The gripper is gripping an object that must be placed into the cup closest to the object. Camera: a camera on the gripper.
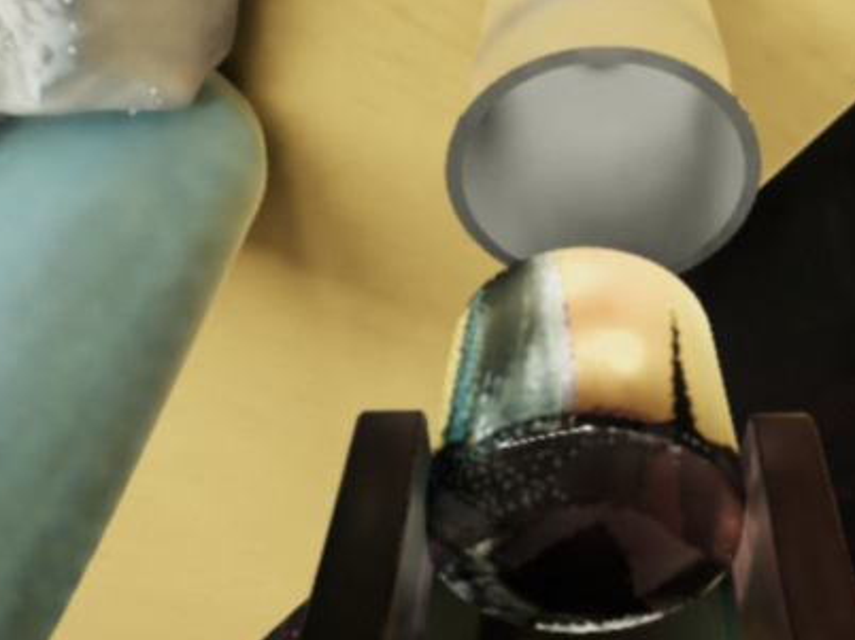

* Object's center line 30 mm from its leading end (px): (586, 533)
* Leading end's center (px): (583, 350)
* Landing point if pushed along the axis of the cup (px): (581, 179)
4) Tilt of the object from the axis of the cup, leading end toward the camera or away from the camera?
Away
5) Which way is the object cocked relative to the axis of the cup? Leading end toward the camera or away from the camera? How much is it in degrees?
Away, 10°
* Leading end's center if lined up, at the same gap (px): (611, 351)
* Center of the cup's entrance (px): (604, 181)
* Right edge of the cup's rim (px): (744, 177)
